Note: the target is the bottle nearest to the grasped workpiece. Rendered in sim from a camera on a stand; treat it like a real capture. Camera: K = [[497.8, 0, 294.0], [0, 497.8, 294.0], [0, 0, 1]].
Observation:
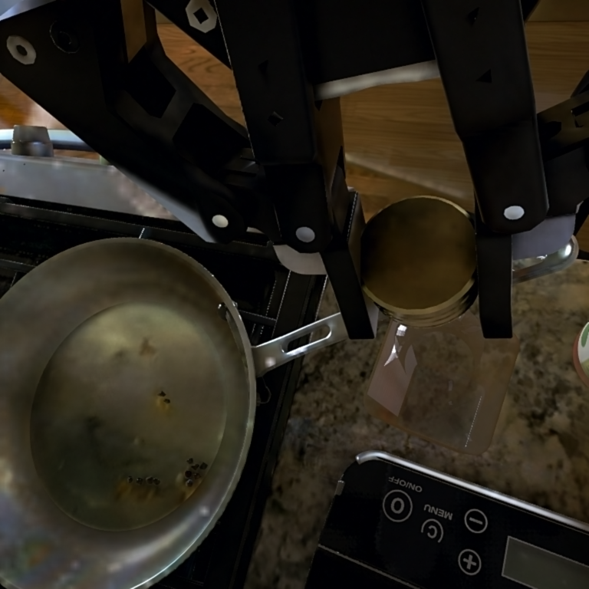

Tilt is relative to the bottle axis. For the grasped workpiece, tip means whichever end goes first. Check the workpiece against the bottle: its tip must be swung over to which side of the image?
Left
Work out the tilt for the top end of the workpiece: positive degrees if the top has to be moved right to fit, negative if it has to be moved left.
+4.6°
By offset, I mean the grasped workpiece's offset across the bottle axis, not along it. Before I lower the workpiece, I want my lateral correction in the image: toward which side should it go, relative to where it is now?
The right.
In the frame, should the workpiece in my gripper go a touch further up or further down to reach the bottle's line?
down
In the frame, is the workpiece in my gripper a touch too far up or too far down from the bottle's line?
up
